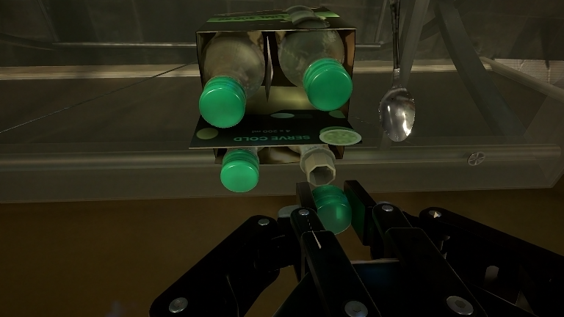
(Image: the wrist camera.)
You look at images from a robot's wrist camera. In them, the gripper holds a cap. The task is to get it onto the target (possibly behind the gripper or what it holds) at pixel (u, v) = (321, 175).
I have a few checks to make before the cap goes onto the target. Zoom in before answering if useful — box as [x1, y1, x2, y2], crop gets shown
[270, 150, 370, 250]
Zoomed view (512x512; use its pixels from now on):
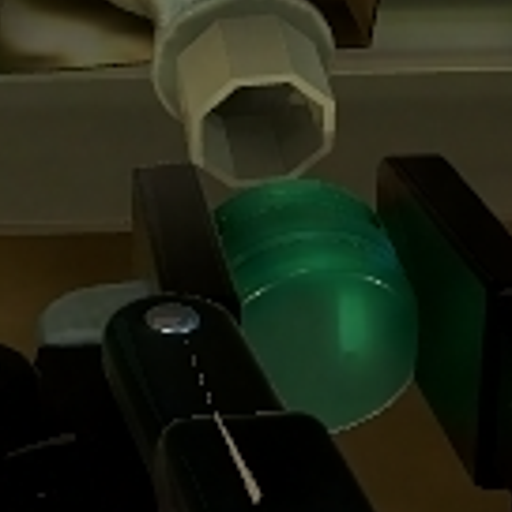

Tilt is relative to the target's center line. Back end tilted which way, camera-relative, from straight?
Toward the camera.

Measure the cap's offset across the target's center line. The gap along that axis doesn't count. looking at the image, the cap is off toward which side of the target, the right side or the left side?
the left side

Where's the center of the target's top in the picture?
(261, 133)

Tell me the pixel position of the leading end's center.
(284, 263)

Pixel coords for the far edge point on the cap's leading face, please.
(306, 340)

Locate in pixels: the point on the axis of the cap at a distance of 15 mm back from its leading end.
(310, 345)

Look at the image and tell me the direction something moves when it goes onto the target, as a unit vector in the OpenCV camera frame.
[-0.06, -0.58, 0.81]

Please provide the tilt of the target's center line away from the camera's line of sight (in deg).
40.6°

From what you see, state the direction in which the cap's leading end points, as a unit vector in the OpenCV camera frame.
[-0.05, -0.47, 0.88]

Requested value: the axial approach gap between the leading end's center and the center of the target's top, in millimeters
22 mm

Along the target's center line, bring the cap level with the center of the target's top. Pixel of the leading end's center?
(252, 146)
